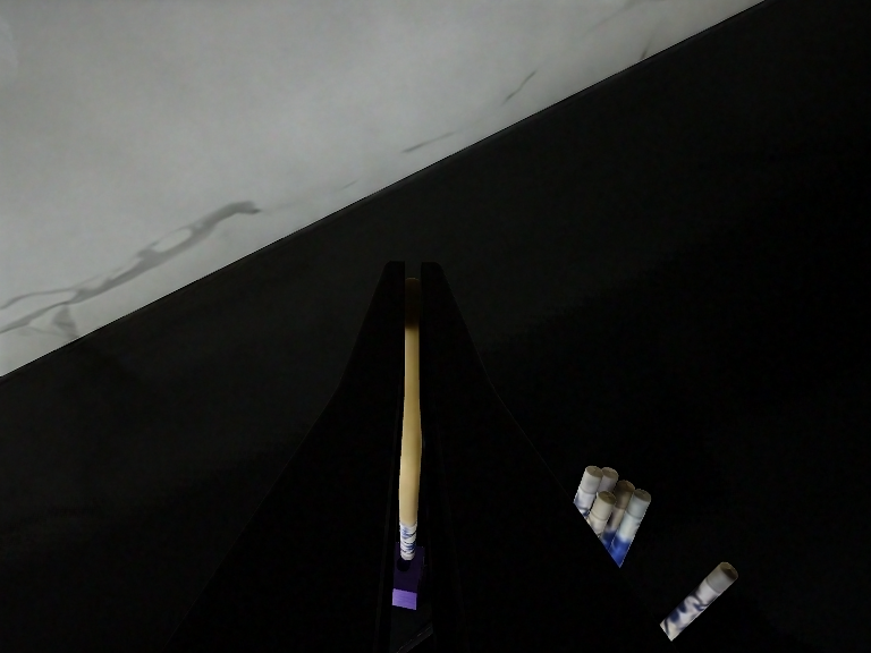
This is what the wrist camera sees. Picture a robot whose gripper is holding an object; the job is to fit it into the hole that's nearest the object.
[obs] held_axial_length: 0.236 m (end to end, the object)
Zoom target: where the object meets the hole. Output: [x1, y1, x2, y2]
[340, 500, 460, 620]
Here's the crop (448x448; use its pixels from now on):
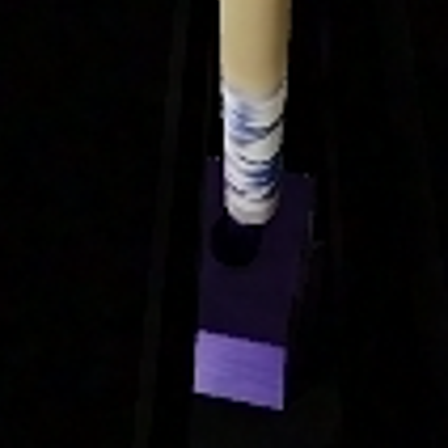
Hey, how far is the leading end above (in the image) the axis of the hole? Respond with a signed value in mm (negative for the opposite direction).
-4.9
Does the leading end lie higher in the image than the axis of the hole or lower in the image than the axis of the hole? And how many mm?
lower, 4.9 mm
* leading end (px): [252, 197]
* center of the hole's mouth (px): [235, 239]
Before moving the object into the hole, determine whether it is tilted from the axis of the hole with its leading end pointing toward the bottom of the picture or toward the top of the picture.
up
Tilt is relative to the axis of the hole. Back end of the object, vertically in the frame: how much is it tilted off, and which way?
4.9°, down
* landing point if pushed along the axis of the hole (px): [253, 273]
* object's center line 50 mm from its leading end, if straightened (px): [251, 77]
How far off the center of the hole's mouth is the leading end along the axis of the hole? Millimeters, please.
Can't tell exactly when looking along the axis: roughly 8 to 46 mm. A look from the side would settle it.
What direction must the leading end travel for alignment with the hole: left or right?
left
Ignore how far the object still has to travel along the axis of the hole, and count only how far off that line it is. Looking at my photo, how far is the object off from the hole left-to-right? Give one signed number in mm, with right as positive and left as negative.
+3.0 mm
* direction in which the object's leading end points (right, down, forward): [-0.04, 0.53, 0.85]
